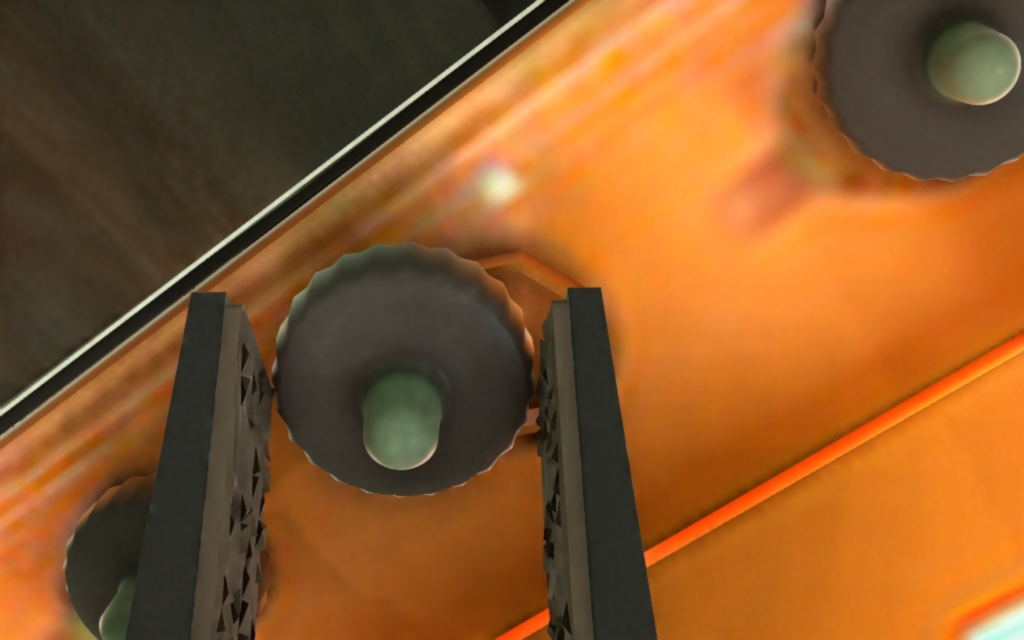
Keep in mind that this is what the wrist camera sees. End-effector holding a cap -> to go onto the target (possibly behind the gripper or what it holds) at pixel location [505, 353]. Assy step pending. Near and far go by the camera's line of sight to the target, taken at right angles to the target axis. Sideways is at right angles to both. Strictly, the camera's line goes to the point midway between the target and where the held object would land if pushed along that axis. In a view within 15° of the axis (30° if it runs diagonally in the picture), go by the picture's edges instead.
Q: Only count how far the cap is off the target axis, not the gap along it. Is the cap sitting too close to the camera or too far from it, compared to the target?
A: Too close
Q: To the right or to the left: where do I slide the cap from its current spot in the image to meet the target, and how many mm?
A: To the right, 13.4 mm
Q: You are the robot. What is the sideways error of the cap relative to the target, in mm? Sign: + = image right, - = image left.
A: -13.4 mm
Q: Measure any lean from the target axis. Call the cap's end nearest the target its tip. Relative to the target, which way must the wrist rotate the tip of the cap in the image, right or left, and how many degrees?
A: Right, 10 degrees
